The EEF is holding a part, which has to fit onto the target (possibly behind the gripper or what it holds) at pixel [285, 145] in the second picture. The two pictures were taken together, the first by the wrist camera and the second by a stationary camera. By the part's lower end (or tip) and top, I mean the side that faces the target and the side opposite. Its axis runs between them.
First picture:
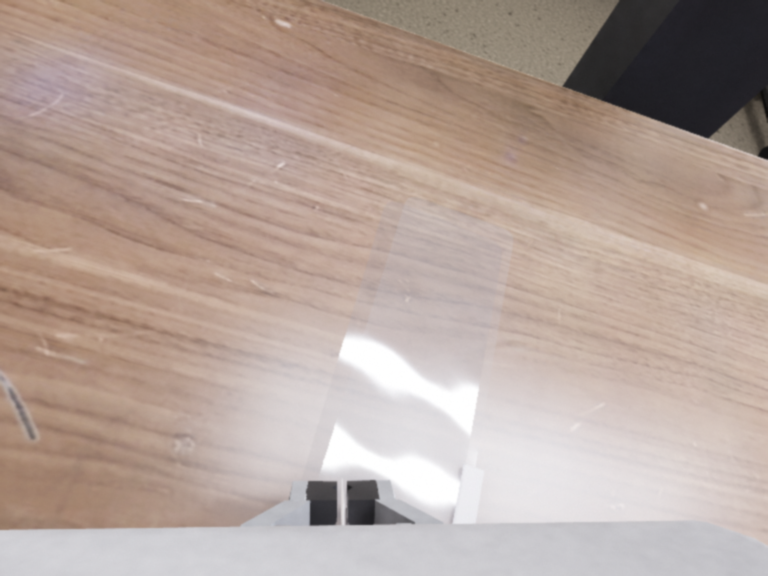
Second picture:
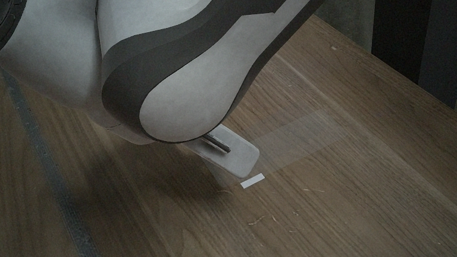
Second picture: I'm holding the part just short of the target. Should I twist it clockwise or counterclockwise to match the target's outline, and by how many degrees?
Clockwise, 2 degrees.

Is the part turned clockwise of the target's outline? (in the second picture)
No.

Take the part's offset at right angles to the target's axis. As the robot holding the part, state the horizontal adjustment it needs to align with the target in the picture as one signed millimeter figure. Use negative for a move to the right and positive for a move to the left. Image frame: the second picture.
-26.1 mm

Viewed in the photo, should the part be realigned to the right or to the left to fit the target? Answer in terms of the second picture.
Right

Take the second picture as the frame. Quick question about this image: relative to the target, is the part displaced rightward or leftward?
It's displaced leftward.

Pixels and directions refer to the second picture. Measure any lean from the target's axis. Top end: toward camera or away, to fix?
away

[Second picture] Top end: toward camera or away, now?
toward

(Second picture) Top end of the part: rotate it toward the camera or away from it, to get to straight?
Away

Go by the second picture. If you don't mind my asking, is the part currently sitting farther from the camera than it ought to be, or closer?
closer
